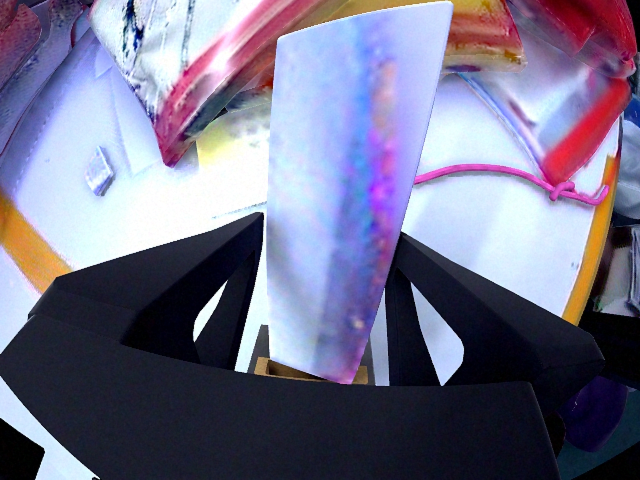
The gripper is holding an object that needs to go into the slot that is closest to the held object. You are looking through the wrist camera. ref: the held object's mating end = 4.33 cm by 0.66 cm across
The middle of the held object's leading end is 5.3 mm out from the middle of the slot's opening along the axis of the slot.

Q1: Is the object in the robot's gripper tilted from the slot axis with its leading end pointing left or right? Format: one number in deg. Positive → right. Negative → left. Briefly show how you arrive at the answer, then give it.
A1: Leading end at (311, 369)
50 mm back along its center line: (325, 296)
If it were straight, that would be at (317, 288)
The difference has a component of 8.6 px right
At about 2.55 px/mm, that's 8.6 / 2.55 = 3.4 mm
Its tail end leans asin(3.4 / 50) = 4° that way, so its leading end points left
So: -4
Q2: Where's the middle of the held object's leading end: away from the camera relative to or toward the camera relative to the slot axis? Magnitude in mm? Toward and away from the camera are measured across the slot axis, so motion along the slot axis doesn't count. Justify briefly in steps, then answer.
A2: Leading end at (311, 369), slot at (311, 371)
Gap along the axis ≈ 5.3 mm
Pushed straight in, it lands at (310, 375)
Its miss has a component of 4.4 px toward the camera
Scale that way ≈ 1.47 px/mm
Offset = 4.4 / 1.47 = 3.0 mm
So: 3.0 mm toward
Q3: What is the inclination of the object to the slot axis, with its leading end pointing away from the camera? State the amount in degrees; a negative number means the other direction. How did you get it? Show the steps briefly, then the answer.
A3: If it were straight, the object would be seen about 40° from end-on
It's seen about 35° from end-on
Its tail end leans 40 - 35 = 5° toward the camera, so its leading end points away from the camera
So: 5
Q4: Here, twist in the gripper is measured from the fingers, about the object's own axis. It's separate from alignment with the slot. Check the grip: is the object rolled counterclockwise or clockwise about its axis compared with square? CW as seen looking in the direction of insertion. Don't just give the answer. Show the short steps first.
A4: Across its leading end, its midline runs from (271, 355) to (351, 382)
Square in the fingers, that would run from (268, 364) to (353, 372)
So it's rolled about 16° clockwise
So: Clockwise
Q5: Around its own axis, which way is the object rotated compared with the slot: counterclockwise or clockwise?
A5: Clockwise
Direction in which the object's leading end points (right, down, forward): [-0.13, 0.84, 0.52]
